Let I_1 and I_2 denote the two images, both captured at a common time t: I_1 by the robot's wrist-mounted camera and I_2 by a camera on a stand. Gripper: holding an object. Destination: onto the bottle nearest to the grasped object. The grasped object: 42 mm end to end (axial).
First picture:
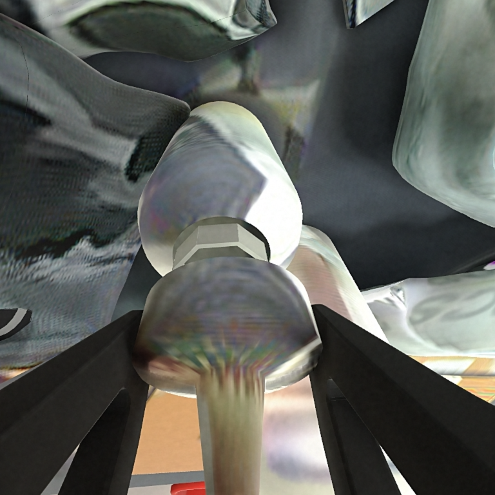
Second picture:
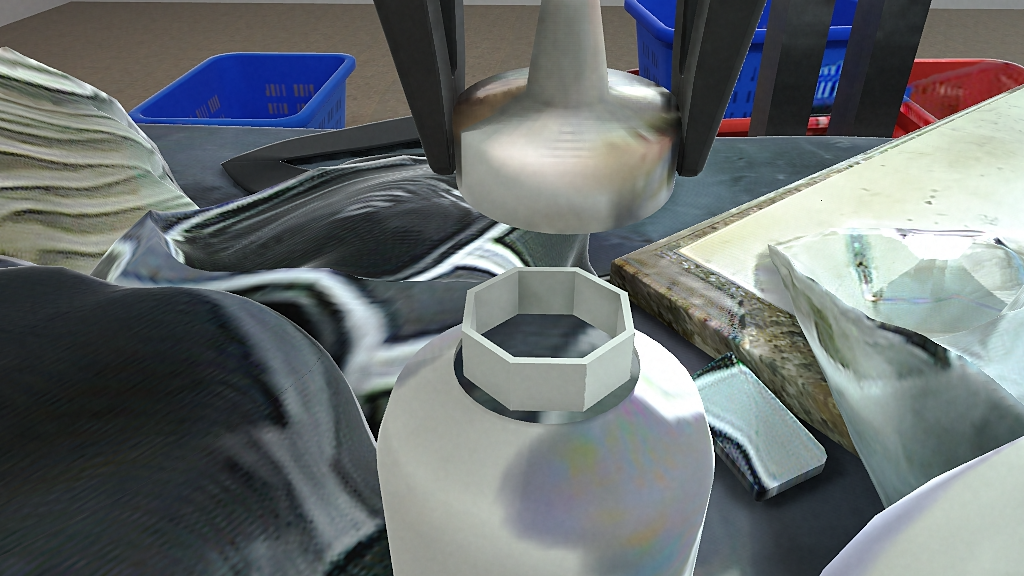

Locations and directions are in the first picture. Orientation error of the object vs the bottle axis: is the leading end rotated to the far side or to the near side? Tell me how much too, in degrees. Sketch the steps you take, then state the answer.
If it were straight, the object would be seen about 50° from end-on
It's seen about 55° from end-on
Its tail end leans 55 - 50 = 5° to the far side, so its leading end points to the near side
=> near side, 5 degrees
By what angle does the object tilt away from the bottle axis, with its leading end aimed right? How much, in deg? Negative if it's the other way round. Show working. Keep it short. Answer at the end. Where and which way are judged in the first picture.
Leading end at (228, 311)
30 mm back along its center line: (232, 478)
If it were straight, that would be at (231, 474)
The difference has a component of 1.3 px right
At about 6.8 px/mm, that's 1.3 / 6.8 = 0.2 mm
Its tail end leans asin(0.2 / 30) = 0° that way
=> 0
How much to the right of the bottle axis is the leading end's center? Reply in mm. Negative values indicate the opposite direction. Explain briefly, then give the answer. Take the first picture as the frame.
Leading end at (228, 311), bottle at (222, 280)
Gap along the axis ≈ 20.9 mm
Pushed straight on, it lands at (228, 255)
Its miss has a component of 6.0 px right
Scale that way ≈ 3.25 px/mm
Offset = 6.0 / 3.25 = 1.8 mm
=> +1.8
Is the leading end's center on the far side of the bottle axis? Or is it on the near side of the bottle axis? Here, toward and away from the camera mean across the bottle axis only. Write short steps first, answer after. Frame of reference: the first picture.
The first picture: leading end at (228, 311), bottle at (222, 280)
The second picture: leading end at (564, 177), bottle at (547, 309)
Let g be the gap along the axis, d the offset away from the first picture's camera, and s the offset to the right in the first picture
s ≈ 1.8 mm
In the first picture it looks 7.1 mm out along the axis: 0.69 g + 0.72 d - 0.01 s = 7.1
In the second picture it looks 22.8 mm out along the axis: 0.82 g - 0.57 d - 0.04 s = 22.8
Solving: g = 20.9 mm, d = -10.1 mm
=> near side
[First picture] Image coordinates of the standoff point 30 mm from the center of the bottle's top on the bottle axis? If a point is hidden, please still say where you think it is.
(221, 371)
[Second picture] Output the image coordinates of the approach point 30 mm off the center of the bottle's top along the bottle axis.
(550, 149)
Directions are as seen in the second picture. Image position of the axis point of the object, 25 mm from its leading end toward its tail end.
(569, 31)
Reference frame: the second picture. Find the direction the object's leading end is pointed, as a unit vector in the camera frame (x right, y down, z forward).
[0.01, 0.79, 0.62]
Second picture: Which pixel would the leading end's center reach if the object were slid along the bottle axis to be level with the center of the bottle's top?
(561, 280)
